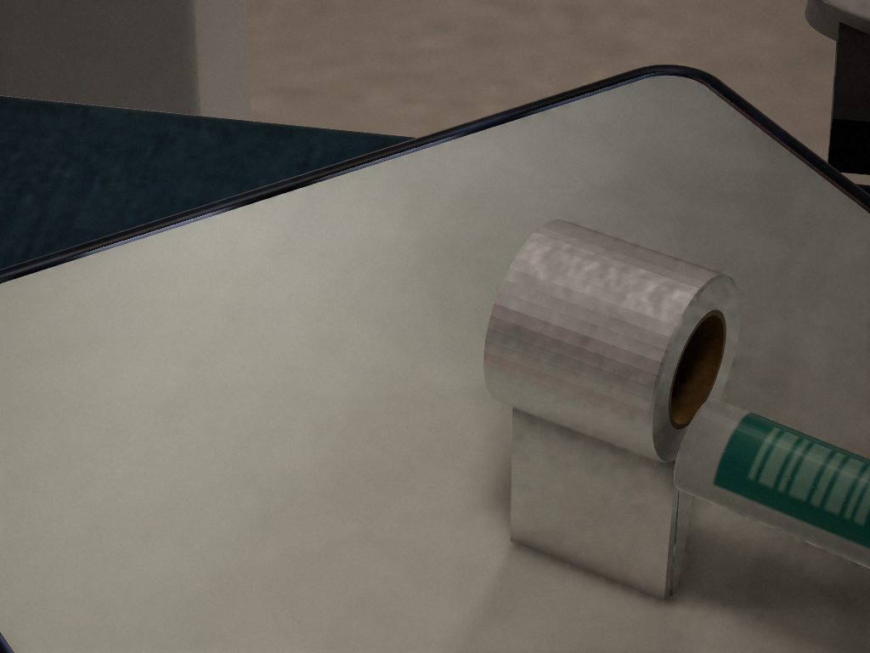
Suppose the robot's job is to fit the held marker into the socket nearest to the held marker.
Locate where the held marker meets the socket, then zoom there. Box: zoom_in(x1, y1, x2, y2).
zoom_in(490, 220, 870, 600)
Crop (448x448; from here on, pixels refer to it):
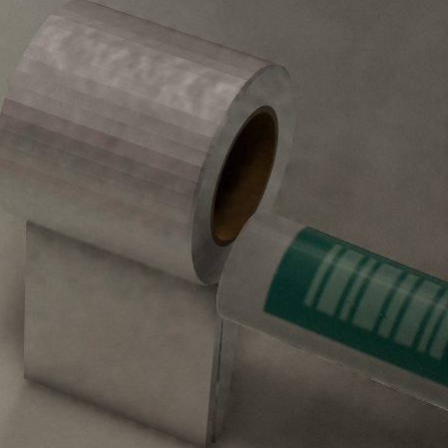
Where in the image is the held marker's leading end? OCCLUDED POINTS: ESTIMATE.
(241, 262)
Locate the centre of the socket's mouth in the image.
(244, 176)
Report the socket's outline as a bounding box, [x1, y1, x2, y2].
[213, 112, 275, 240]
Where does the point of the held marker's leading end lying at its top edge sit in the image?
(262, 208)
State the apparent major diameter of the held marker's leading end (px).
116 px
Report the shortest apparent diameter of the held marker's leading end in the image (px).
31 px
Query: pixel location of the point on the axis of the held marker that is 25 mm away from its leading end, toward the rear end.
(398, 325)
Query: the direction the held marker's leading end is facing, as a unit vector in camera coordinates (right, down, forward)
[-0.86, -0.35, 0.36]
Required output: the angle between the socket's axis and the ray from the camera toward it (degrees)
70.8 degrees
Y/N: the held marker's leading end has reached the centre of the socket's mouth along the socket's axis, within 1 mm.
no
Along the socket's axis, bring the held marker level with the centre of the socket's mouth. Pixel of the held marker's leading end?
(220, 254)
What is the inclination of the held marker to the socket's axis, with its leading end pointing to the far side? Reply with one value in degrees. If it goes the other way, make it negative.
-3.4
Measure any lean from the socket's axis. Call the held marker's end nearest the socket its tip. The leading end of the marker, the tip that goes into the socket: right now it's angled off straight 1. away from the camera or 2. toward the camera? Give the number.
2
